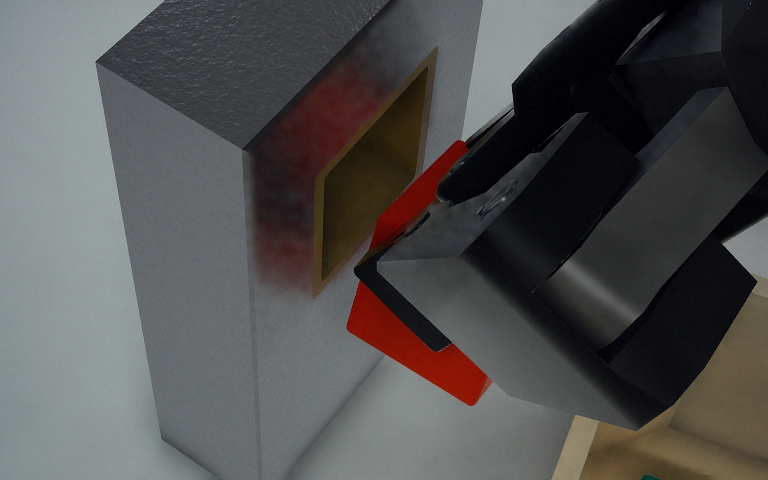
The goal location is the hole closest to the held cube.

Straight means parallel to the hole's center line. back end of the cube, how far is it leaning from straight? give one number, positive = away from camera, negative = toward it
+2°
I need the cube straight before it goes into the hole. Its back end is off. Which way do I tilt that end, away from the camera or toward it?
Toward the camera.
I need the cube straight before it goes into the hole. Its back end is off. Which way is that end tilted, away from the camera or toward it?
Away from the camera.
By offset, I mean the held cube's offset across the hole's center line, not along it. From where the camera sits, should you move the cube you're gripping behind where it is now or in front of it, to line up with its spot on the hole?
In front
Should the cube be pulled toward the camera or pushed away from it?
pulled
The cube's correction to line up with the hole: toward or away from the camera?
Toward
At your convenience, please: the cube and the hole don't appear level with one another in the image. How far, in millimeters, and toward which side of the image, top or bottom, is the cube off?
Toward the bottom, 6 mm
